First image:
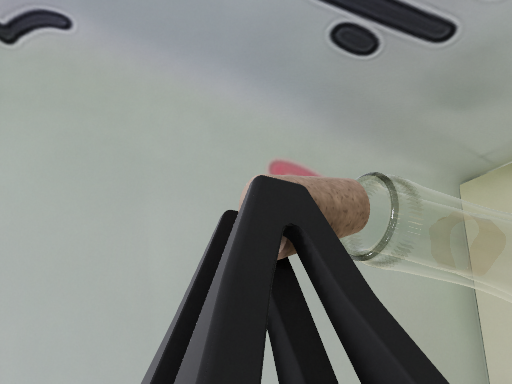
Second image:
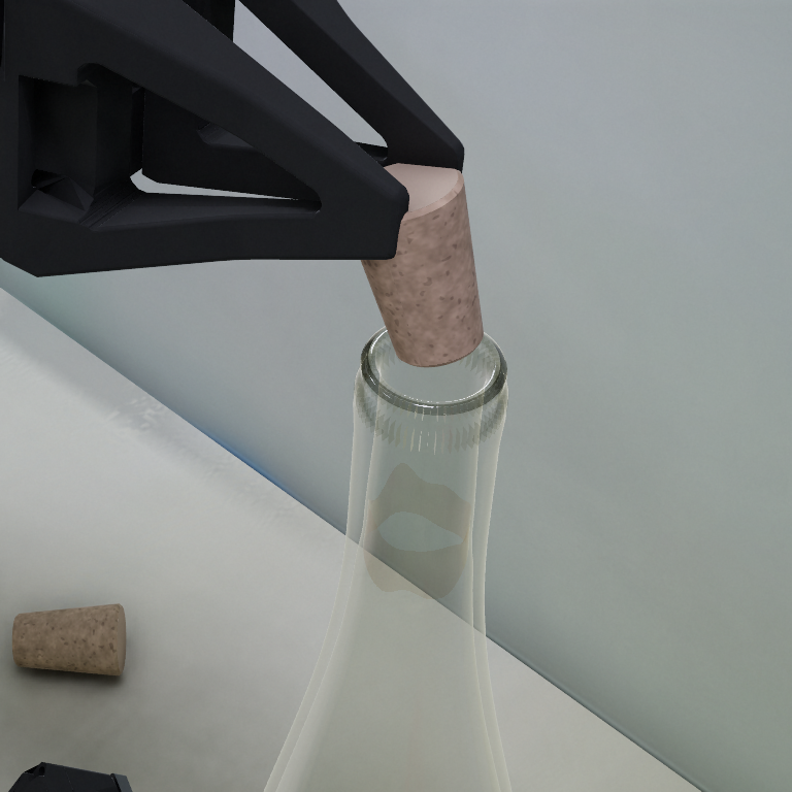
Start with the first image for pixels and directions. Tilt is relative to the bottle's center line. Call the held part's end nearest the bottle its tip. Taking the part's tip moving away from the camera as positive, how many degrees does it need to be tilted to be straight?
-12°

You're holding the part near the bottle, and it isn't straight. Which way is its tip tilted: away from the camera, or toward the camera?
away

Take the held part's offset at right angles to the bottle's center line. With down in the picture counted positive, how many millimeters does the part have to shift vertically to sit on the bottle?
2 mm

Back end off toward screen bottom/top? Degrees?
Toward screen bottom, 16°
